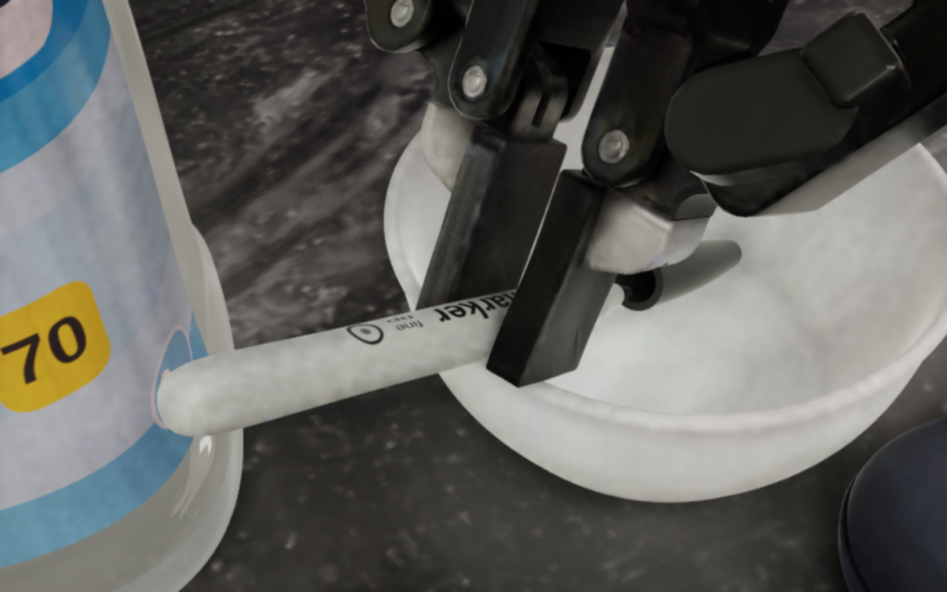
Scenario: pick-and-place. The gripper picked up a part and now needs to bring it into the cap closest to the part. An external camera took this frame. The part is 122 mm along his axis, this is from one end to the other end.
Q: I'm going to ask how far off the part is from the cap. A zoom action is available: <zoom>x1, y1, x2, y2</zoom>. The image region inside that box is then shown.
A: <zoom>590, 250, 710, 370</zoom>
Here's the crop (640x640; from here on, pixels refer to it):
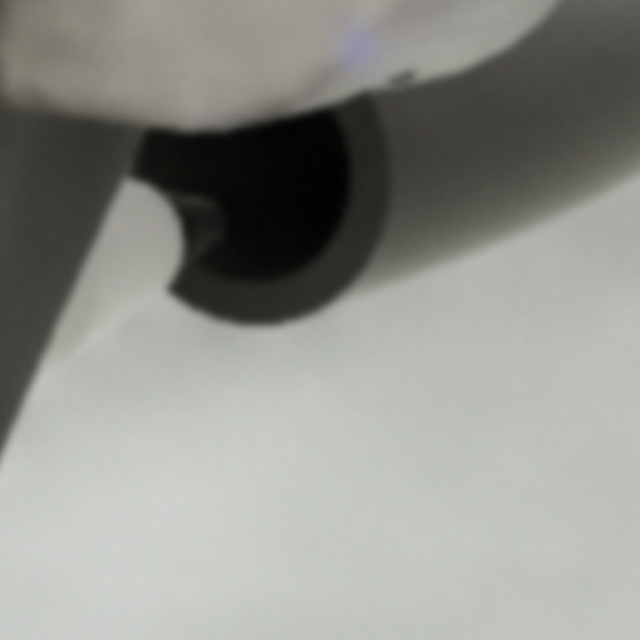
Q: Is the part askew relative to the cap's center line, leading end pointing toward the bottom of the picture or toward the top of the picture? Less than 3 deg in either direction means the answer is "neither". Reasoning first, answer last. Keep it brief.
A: Leading end at [214, 219]
10 mm back along its center line: [93, 249]
If it were straight, that would be at [89, 258]
The difference has a component of 7.2 px toward the top of the picture
At about 25.82 px/mm, that's 7.2 / 25.82 = 0.3 mm
Its tail end leans asin(0.3 / 10) = 2° that way, so its leading end points toward the bottom of the picture
Answer: neither
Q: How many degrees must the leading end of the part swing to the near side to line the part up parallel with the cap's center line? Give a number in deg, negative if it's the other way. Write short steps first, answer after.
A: Leading end at [214, 219]
10 mm back along its center line: [93, 249]
If it were straight, that would be at [89, 258]
The difference has a component of 6.0 px to the near side
At about 22.19 px/mm, that's 6.0 / 22.19 = 0.3 mm
Its tail end leans asin(0.3 / 10) = 2° that way, so its leading end points to the far side
Answer: 2
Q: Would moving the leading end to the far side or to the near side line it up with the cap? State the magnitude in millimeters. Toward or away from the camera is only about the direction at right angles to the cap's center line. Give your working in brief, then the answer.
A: Leading end at [214, 219], cap at [245, 167]
Gap along the axis ≈ 0.8 mm
Pushed straight in, it lands at [224, 216]
Its miss has a component of 34.5 px to the far side
Scale that way ≈ 21.82 px/mm
Offset = 34.5 / 21.82 = 1.6 mm
Answer: 1.6 mm to the near side
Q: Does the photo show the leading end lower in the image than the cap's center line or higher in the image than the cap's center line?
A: lower
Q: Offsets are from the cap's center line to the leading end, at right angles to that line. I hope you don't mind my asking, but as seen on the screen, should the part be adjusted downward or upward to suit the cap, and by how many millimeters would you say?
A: Upward, 1.6 mm
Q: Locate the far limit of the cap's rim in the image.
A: [148, 197]
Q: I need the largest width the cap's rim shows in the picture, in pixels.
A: 234
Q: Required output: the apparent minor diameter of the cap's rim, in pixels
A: 204
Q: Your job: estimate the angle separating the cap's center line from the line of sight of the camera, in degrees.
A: 30
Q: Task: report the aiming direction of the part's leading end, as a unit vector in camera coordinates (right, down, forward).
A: [0.59, -0.12, 0.80]
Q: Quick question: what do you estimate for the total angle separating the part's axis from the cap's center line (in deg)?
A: 2
